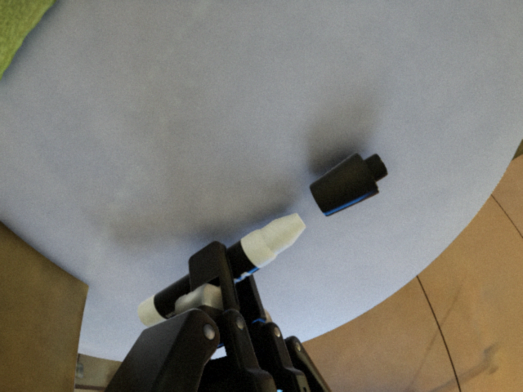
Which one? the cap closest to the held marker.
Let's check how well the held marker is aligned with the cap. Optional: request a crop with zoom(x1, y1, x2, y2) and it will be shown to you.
zoom(220, 120, 380, 280)
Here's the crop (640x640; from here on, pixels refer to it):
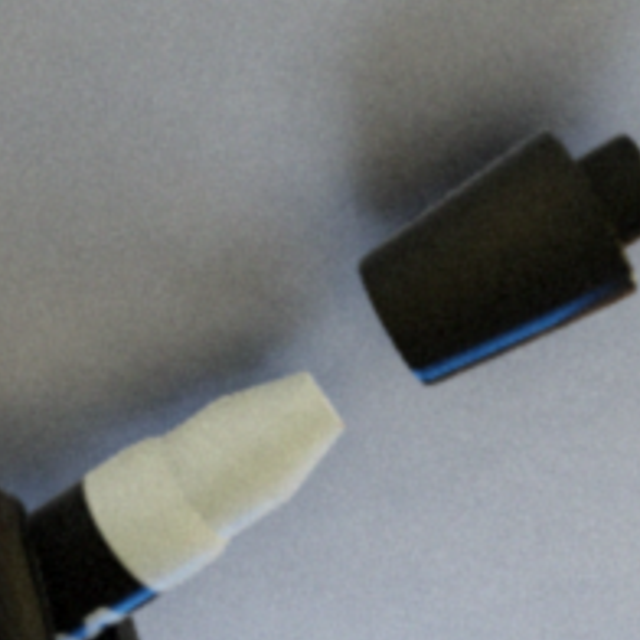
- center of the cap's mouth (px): (397, 321)
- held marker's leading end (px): (325, 399)
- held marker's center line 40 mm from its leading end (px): (54, 578)
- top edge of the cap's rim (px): (363, 259)
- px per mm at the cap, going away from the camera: 1.5
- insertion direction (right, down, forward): [0.80, -0.48, -0.35]
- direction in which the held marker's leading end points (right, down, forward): [0.81, -0.57, -0.13]
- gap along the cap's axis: 13 mm
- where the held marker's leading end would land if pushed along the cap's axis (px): (424, 345)
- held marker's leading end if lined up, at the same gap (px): (290, 380)
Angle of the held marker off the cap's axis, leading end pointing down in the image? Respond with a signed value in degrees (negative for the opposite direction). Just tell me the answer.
-6
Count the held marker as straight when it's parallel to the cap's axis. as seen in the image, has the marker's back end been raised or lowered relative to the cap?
it's been lowered.
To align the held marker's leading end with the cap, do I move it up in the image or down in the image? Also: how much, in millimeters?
up, 4 mm
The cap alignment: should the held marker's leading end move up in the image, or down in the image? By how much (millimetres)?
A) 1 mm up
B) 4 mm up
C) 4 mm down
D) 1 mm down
B
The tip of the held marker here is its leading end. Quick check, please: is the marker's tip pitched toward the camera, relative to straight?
No
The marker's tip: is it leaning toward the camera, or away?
away
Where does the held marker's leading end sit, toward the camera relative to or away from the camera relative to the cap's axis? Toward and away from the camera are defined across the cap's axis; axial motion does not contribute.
away
